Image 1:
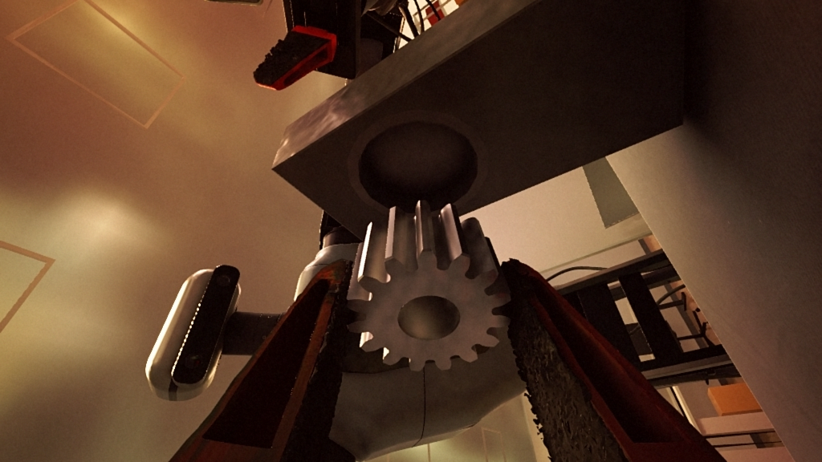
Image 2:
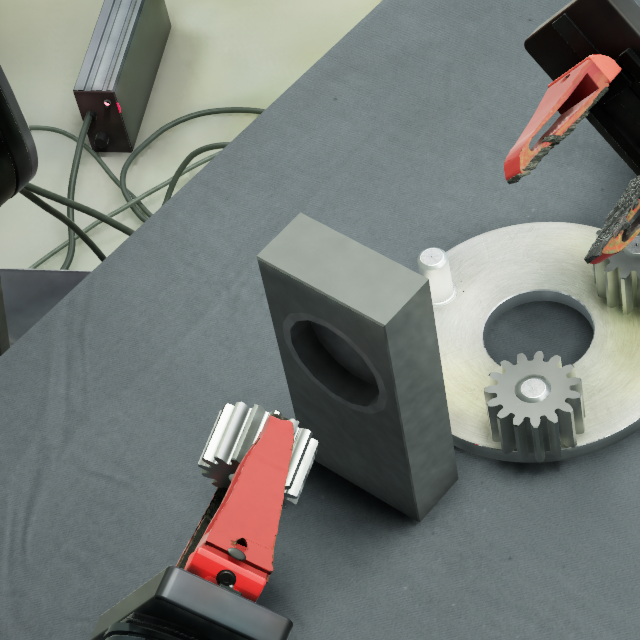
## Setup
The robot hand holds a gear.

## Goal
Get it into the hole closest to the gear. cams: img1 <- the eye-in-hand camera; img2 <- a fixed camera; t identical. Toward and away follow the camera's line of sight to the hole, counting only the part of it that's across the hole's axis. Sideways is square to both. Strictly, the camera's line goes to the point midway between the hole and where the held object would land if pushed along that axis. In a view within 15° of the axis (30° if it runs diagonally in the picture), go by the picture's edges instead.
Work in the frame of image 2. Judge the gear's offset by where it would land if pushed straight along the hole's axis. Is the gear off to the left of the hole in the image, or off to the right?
It's off to the left.
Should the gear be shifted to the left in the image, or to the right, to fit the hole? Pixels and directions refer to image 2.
It should be shifted to the right.
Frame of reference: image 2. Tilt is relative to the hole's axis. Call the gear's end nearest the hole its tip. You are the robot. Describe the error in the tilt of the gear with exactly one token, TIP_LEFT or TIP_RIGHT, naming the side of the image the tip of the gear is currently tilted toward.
TIP_LEFT
